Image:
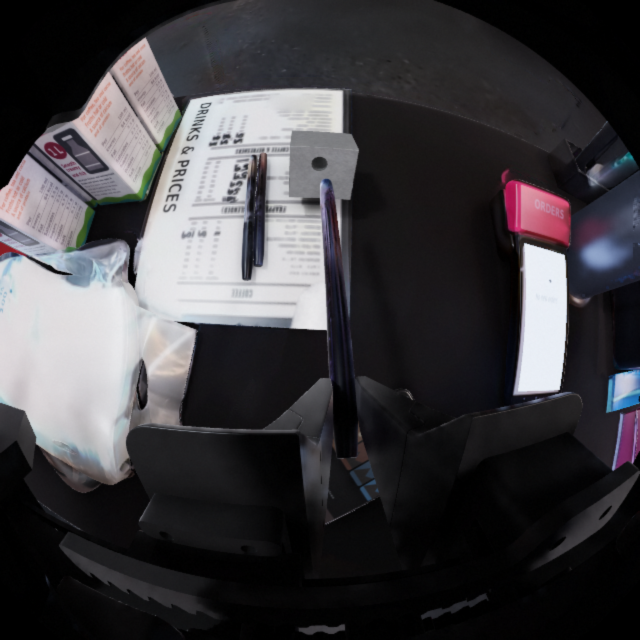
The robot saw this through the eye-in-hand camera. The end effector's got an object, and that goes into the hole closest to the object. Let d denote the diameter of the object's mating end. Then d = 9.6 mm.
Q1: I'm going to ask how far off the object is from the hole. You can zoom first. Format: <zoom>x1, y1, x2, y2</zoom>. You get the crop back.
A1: <zoom>280, 140, 380, 240</zoom>
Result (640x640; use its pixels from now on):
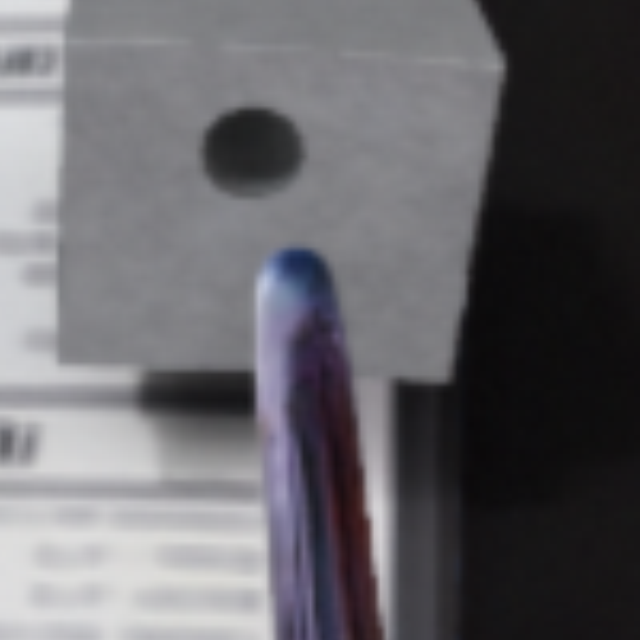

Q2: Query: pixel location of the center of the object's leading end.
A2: (294, 274)

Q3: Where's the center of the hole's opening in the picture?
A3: (252, 153)

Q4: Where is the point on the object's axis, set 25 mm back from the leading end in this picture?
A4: (307, 410)

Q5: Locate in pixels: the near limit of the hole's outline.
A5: (246, 107)

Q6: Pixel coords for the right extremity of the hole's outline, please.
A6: (305, 147)

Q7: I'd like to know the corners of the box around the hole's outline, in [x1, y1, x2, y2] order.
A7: [199, 107, 305, 198]

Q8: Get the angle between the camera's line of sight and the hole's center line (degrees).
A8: 24

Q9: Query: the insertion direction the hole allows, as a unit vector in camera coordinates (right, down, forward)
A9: [-0.05, -0.82, 0.57]

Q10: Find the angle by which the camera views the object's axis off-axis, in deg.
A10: 33

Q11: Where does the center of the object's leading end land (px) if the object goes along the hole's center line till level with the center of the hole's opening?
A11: (276, 146)

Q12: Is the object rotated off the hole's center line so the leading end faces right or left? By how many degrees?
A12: 1° right

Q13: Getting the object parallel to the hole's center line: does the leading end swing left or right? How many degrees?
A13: 1° left

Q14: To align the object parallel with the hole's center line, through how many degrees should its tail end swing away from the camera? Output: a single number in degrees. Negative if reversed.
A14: -5
